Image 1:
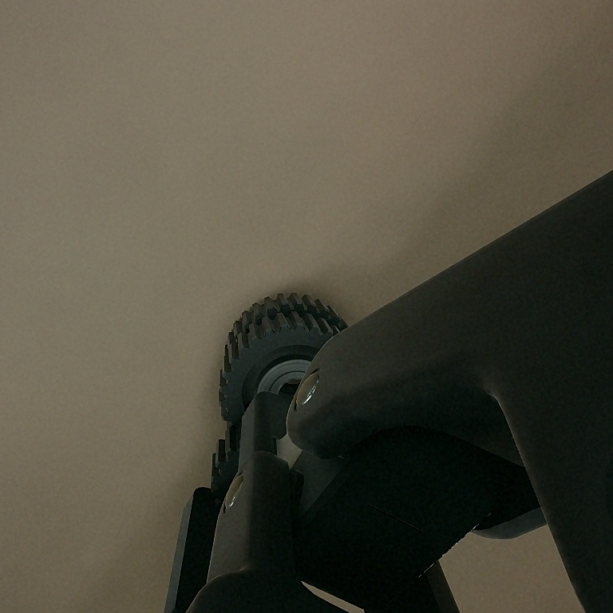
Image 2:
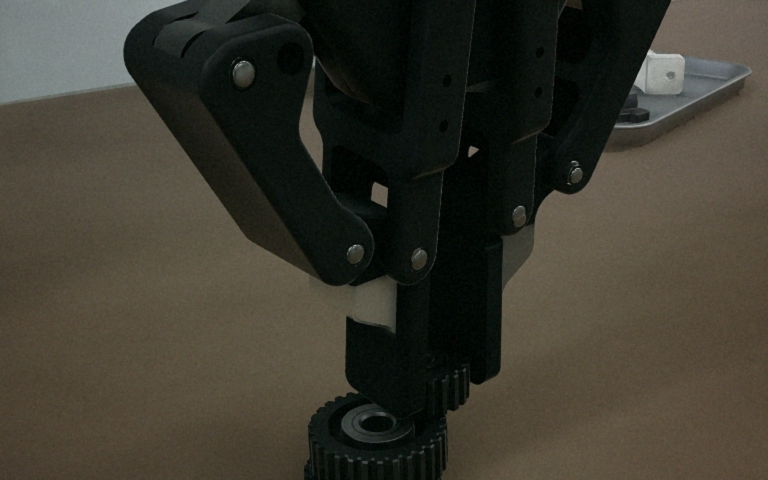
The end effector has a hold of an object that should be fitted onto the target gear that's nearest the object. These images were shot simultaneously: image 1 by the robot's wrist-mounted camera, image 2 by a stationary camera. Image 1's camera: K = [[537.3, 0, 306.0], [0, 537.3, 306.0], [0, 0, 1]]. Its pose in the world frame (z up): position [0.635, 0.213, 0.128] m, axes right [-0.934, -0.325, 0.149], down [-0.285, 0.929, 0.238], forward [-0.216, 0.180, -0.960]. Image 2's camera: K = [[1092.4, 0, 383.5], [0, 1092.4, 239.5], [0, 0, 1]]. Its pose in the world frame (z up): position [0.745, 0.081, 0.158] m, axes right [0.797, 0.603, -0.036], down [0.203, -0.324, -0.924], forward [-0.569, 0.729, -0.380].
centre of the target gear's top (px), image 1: (296, 397)
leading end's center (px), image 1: (263, 460)
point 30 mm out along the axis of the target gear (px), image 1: (320, 471)
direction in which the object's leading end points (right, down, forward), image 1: [-0.14, -0.23, 0.96]
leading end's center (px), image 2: (423, 393)
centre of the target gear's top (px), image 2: (377, 421)
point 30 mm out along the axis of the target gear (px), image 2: (371, 306)
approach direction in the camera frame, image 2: [0.04, 0.92, 0.38]
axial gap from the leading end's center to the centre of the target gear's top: 0.5 mm
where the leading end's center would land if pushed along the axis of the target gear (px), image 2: (423, 395)
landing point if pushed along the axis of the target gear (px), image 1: (263, 459)
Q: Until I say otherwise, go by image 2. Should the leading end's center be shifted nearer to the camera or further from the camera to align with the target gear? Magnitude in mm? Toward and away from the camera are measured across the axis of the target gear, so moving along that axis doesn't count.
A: 11.2 mm nearer
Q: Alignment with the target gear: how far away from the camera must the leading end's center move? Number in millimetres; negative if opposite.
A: -11.2
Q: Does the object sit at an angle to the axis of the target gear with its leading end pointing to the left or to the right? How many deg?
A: 0°
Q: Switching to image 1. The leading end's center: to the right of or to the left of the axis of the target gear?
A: left
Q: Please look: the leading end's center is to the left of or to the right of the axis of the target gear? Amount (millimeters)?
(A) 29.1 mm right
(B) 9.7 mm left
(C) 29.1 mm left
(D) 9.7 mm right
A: B
